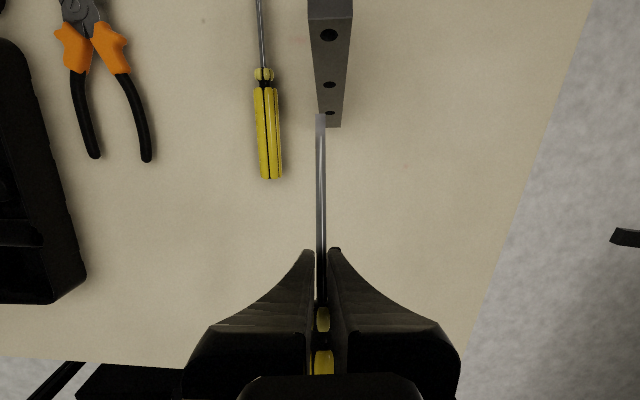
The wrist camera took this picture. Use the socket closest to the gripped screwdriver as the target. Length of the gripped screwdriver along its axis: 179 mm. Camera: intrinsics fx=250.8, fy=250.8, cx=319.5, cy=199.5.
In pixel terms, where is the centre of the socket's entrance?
(329, 84)
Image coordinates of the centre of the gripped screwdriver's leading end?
(320, 114)
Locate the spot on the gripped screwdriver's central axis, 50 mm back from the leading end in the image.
(321, 216)
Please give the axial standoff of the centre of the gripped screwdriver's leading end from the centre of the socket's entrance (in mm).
17 mm
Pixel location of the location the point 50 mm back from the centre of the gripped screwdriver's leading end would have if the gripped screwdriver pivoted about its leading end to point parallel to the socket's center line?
(321, 216)
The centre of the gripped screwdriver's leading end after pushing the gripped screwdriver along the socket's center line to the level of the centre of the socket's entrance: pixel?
(319, 79)
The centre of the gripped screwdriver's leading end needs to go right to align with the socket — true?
yes
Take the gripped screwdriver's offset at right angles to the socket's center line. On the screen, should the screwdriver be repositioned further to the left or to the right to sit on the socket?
It should be repositioned further to the right.
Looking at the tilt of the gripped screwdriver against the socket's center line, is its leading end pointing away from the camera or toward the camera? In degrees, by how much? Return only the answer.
toward, 1°
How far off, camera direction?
5 mm too close to the camera.
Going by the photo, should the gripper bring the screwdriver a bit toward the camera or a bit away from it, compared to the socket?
A bit away from the camera, 5 mm.
